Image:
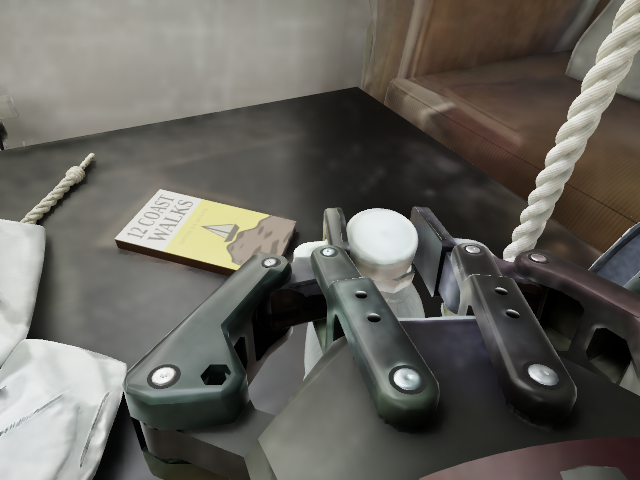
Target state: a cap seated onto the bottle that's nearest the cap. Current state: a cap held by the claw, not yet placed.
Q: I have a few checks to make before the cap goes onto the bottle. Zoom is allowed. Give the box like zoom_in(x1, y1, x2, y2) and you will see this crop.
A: zoom_in(290, 180, 440, 330)
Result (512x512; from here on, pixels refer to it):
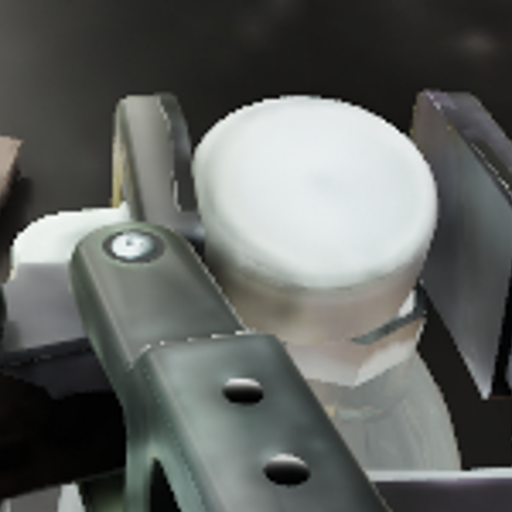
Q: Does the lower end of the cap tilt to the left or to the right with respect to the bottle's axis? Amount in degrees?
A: right, 2°
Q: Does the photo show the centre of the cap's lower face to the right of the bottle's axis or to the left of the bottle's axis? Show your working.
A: Lower end at (300, 243), bottle at (336, 270)
Gap along the axis ≈ 4.6 mm
Pushed straight on, it lands at (292, 269)
Its miss has a component of 41.8 px to the left
Scale that way ≈ 8.03 px/mm
Offset = 41.8 / 8.03 = 5.2 mm
Answer: left
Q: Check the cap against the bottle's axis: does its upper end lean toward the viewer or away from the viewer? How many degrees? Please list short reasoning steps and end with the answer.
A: If it were straight, the cap would be seen about 46° from end-on
It's seen about 37° from end-on
Its upper end leans 46 - 37 = 9° toward the viewer, so its lower end points away from the viewer
Answer: toward, 9°
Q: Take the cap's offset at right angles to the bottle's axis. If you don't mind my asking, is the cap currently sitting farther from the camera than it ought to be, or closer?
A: closer
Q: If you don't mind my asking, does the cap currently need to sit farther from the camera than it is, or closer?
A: farther
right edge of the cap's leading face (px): (418, 276)
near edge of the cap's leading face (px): (271, 340)
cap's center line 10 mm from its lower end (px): (310, 193)
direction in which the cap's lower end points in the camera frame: [-0.01, 0.62, 0.79]
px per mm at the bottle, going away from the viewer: 5.6
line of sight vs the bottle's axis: 45°
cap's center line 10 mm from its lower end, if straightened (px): (316, 185)
